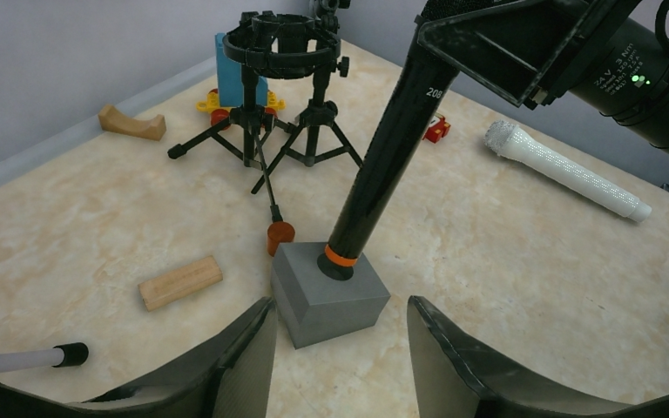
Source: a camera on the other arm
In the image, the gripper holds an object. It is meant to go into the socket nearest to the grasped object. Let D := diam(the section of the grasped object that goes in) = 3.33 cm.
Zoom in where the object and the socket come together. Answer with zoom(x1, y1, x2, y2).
zoom(270, 140, 420, 290)
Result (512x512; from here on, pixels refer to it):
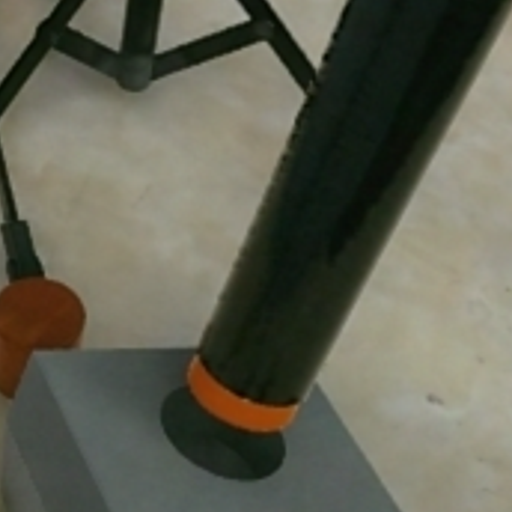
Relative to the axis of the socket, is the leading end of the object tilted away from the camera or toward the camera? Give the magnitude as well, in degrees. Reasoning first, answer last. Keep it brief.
If it were straight, the object would be seen about 53° from end-on
It's seen about 57° from end-on
Its back end leans 57 - 53 = 4° away from the camera, so its leading end points toward the camera
Final answer: Toward, 4 deg
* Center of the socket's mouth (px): (223, 431)
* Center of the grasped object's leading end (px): (240, 395)
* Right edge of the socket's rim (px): (283, 462)
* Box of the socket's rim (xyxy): [160, 384, 285, 480]
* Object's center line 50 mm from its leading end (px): (310, 248)
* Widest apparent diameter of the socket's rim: 135 px
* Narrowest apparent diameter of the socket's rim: 84 px
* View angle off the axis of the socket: 52 deg
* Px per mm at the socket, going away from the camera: 2.2
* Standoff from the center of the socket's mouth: 12.4 mm
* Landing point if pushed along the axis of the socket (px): (224, 427)
